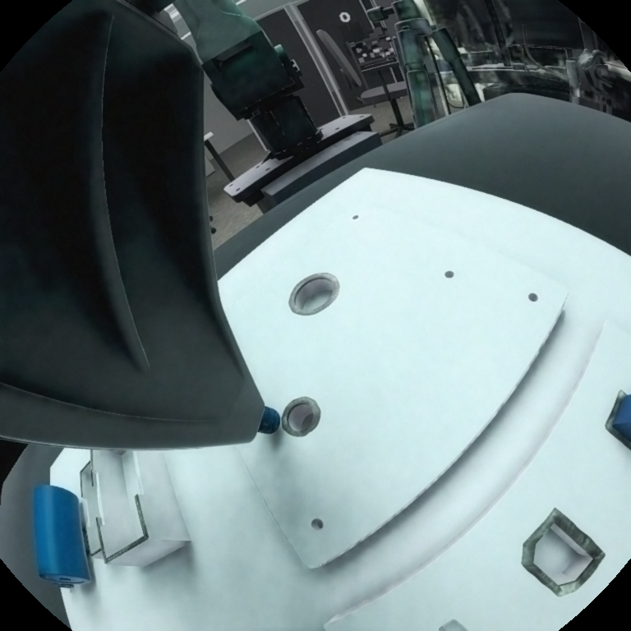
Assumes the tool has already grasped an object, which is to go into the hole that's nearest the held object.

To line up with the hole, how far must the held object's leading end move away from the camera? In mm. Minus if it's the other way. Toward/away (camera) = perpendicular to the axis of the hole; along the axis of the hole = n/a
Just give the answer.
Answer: -6.5

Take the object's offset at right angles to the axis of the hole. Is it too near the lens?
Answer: No
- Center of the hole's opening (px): [299, 416]
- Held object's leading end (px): [270, 421]
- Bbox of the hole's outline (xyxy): [286, 403, 313, 431]
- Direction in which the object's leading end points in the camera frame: [0.39, 0.46, 0.80]
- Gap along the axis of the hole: 3.1 mm
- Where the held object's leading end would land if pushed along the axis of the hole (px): [275, 424]
